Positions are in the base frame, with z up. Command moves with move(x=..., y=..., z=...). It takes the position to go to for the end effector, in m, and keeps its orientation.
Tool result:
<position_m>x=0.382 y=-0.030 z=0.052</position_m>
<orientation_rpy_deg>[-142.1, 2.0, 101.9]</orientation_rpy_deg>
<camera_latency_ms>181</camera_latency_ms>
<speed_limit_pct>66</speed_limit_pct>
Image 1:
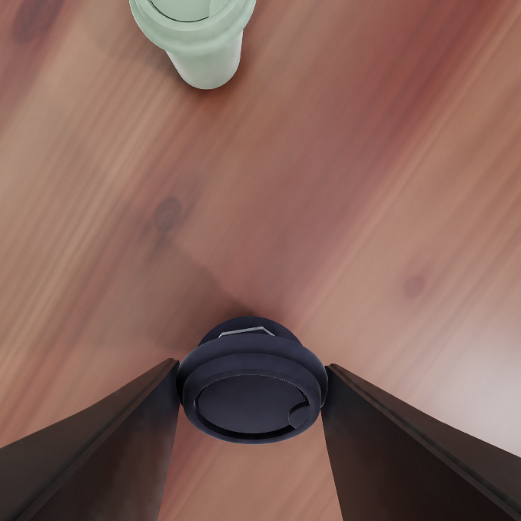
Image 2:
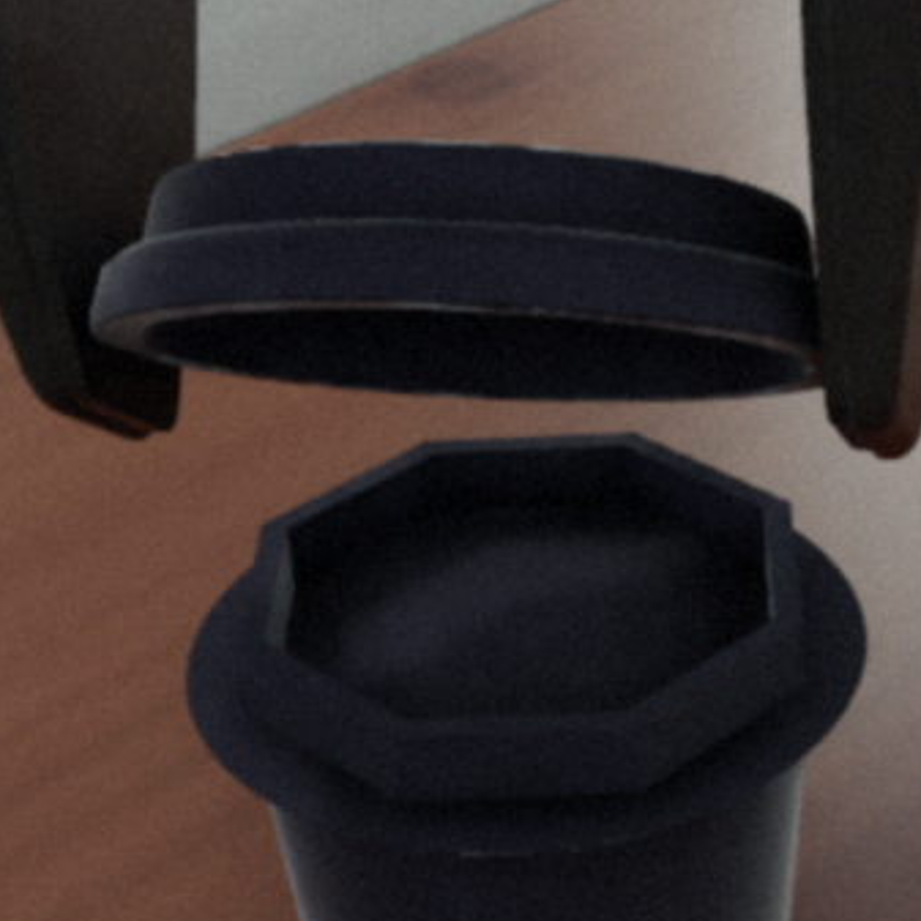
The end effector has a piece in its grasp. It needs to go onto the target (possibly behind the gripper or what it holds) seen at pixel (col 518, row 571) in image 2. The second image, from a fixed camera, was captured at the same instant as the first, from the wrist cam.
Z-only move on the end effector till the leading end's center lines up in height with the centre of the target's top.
move(x=0.382, y=-0.030, z=0.037)
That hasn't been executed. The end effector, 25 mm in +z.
move(x=0.382, y=-0.030, z=0.077)
